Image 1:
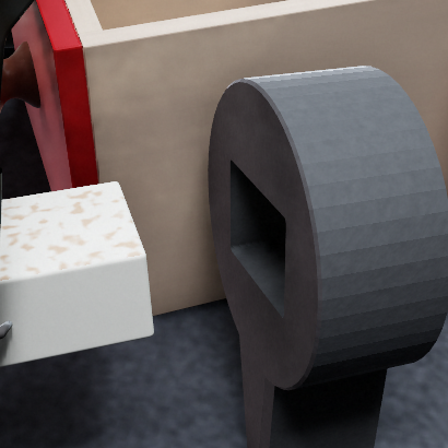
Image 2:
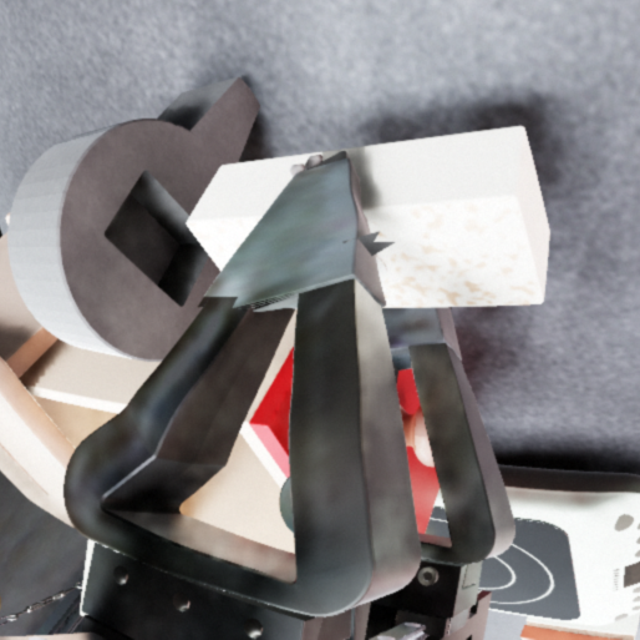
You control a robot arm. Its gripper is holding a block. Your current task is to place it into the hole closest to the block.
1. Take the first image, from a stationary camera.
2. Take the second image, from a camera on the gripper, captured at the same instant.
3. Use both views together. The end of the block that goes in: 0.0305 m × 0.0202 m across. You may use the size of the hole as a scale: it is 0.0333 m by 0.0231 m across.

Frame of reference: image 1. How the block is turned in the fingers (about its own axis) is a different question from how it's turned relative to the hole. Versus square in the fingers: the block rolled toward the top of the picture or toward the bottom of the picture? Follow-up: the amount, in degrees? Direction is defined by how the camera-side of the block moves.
down, 21 deg
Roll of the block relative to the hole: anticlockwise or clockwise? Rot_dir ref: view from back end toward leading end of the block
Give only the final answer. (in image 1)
clockwise
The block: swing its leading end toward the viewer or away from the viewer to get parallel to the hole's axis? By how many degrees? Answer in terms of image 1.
away, 5 deg
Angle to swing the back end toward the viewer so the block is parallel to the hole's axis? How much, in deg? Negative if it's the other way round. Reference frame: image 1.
5
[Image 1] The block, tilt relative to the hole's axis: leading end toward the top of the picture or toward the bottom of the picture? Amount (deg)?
up, 1 deg
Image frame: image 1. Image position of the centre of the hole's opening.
[256, 235]
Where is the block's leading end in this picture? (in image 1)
[136, 255]
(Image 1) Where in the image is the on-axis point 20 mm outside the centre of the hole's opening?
[166, 250]
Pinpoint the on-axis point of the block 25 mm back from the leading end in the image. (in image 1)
[12, 278]
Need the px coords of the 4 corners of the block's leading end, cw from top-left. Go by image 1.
[118, 179], [146, 253], [155, 337], [127, 258]
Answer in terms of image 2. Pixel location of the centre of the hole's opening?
[163, 239]
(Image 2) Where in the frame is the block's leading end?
[233, 236]
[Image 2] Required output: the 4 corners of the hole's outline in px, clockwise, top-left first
[145, 168], [215, 243], [182, 308], [102, 234]
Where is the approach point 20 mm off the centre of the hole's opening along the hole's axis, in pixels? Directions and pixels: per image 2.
[213, 237]
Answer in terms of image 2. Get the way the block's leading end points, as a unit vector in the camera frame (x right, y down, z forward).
[-0.86, 0.11, 0.50]
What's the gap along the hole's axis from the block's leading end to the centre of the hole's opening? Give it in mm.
26 mm
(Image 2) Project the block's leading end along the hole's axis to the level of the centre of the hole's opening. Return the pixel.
[165, 239]
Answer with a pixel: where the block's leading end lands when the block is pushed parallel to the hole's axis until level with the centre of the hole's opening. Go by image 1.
[255, 236]
